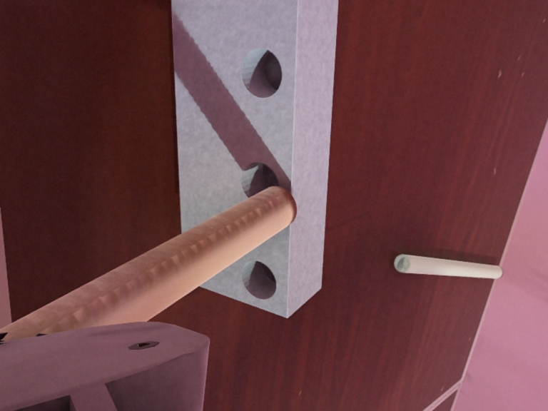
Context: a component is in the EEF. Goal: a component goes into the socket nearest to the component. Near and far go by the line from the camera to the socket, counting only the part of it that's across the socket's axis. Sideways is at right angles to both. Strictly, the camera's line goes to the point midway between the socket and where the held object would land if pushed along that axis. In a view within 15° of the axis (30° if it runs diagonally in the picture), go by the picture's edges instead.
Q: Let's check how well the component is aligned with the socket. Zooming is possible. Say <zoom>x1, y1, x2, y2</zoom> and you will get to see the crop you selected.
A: <zoom>120, 80, 320, 280</zoom>
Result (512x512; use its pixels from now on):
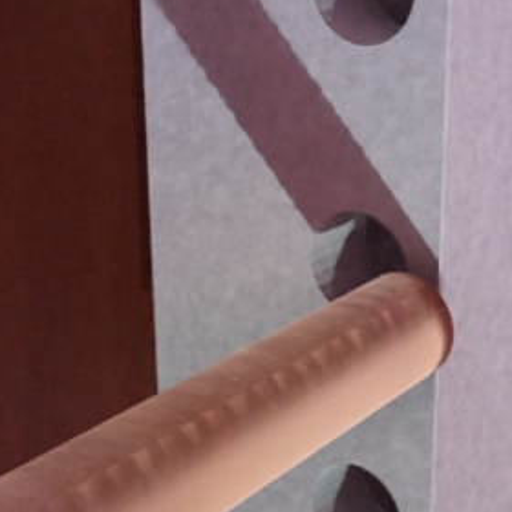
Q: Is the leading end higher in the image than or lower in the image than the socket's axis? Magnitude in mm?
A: 10 mm lower
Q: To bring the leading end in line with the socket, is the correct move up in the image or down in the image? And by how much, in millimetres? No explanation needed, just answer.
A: 10 mm up
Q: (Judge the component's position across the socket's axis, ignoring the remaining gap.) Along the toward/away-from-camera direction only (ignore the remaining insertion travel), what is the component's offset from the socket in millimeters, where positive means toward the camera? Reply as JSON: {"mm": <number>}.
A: {"mm": 6}
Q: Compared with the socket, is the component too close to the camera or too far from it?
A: Too close
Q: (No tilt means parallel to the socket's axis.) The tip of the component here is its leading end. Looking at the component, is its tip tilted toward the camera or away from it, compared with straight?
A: away
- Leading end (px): (405, 324)
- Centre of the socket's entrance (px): (358, 267)
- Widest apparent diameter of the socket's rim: 115 px
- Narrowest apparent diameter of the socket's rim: 91 px
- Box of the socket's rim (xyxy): [311, 210, 407, 322]
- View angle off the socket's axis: 38 degrees
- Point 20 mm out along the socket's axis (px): (276, 306)
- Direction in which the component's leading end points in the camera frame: [0.50, -0.30, 0.81]
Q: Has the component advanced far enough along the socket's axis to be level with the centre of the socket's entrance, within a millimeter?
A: No
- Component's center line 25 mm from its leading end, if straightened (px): (301, 383)
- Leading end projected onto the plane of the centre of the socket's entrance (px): (422, 314)
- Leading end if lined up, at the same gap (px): (340, 275)
